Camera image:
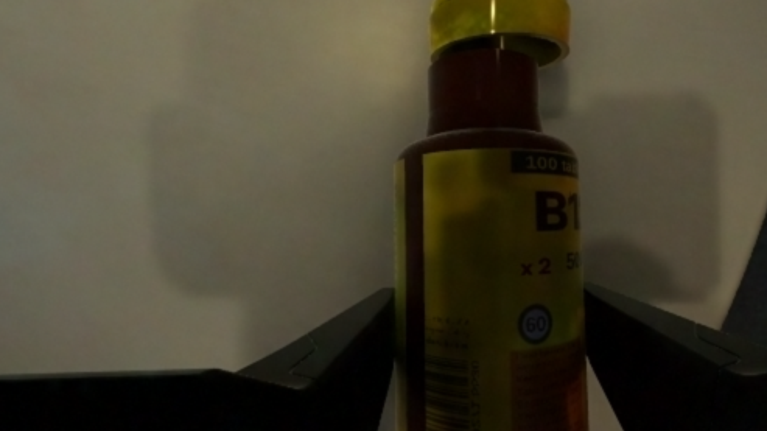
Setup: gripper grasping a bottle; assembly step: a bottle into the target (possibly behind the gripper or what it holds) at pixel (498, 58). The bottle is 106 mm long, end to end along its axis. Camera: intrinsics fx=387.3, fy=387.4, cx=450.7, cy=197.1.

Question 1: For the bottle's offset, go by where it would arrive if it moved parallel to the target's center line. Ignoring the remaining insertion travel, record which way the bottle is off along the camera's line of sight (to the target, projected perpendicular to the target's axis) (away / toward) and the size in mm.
Toward, 3.5 mm
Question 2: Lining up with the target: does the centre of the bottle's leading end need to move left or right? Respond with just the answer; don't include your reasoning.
Right
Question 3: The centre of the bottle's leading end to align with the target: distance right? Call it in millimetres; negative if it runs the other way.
4.8
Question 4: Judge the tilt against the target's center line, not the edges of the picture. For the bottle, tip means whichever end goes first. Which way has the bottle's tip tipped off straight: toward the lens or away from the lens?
Away from the lens, by 7°.
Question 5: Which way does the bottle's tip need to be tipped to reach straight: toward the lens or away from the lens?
Toward the lens, by 7°.
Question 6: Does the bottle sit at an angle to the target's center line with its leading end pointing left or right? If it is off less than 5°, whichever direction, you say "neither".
neither
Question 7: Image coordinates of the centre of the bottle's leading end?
(482, 73)
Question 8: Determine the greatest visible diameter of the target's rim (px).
123 px
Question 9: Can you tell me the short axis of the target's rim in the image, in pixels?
38 px
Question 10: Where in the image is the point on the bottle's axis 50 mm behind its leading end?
(486, 251)
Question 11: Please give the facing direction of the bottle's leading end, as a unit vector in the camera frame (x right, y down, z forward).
[-0.02, -1.00, 0.07]
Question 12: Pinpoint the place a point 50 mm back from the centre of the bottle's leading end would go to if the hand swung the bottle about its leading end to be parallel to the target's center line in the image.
(485, 248)
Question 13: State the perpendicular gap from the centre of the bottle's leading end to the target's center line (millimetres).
5.9 mm
